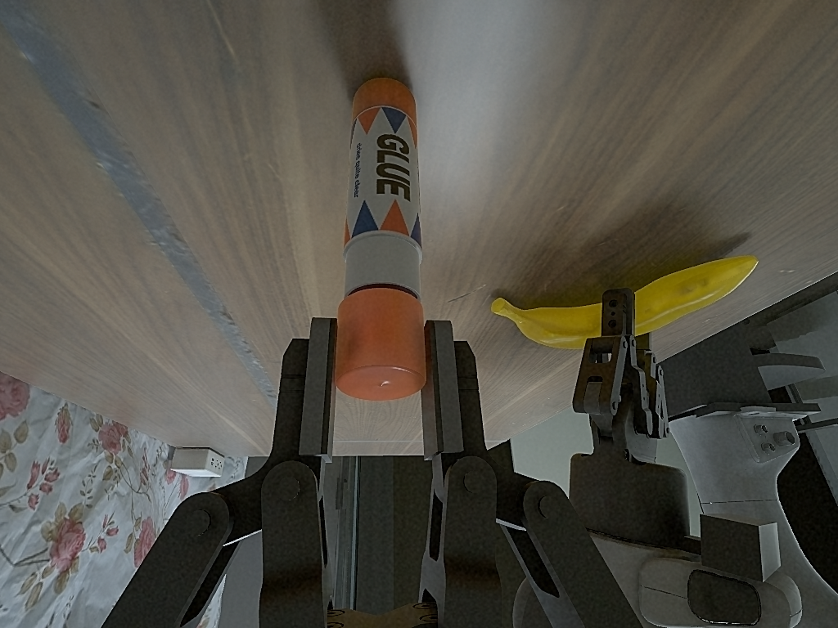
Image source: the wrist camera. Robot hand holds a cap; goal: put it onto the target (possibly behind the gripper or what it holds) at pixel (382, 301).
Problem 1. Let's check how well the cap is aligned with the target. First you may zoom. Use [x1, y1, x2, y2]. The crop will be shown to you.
[300, 240, 470, 410]
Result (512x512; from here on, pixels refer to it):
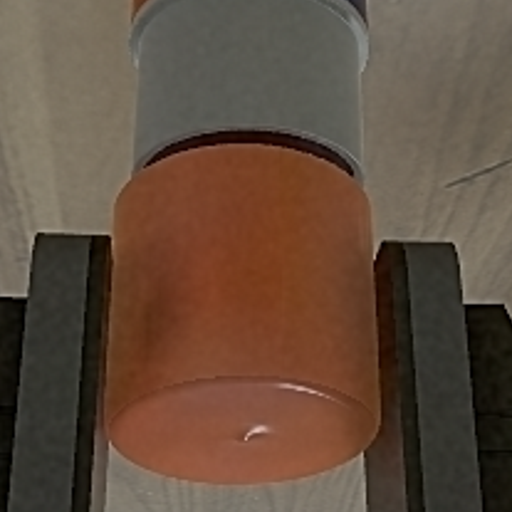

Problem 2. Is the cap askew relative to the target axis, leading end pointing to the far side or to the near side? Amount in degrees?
6° to the far side

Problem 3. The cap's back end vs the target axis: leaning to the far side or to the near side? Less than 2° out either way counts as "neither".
Near side

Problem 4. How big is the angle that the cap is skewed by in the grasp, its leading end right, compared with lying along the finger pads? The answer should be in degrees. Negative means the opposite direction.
0
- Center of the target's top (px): [248, 186]
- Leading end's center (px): [243, 219]
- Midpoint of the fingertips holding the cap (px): [244, 334]
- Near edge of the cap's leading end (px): [244, 142]
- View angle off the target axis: 61°
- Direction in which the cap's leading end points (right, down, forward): [-0.05, -0.84, 0.54]
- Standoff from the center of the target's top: 4 mm
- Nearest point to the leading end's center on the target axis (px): [248, 218]
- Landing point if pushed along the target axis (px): [243, 187]
